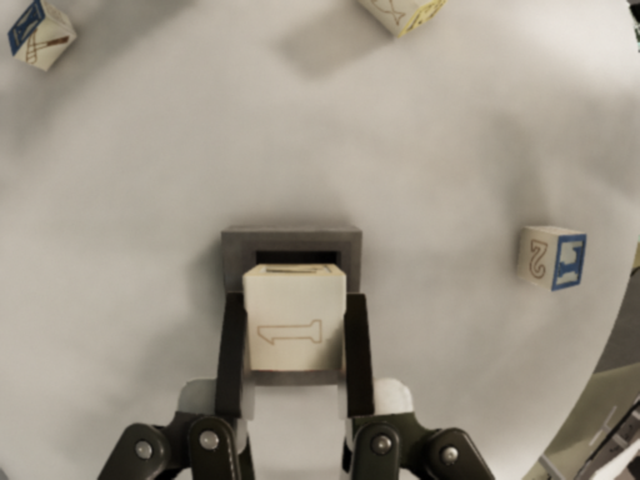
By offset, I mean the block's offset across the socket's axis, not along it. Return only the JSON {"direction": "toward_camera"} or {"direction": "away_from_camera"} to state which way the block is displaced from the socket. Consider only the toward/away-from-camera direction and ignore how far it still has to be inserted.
{"direction": "away_from_camera"}
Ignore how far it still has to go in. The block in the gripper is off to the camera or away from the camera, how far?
Away from the camera, 1.7 mm.
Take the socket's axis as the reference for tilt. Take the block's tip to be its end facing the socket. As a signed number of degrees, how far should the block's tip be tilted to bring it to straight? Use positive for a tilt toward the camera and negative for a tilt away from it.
+9°
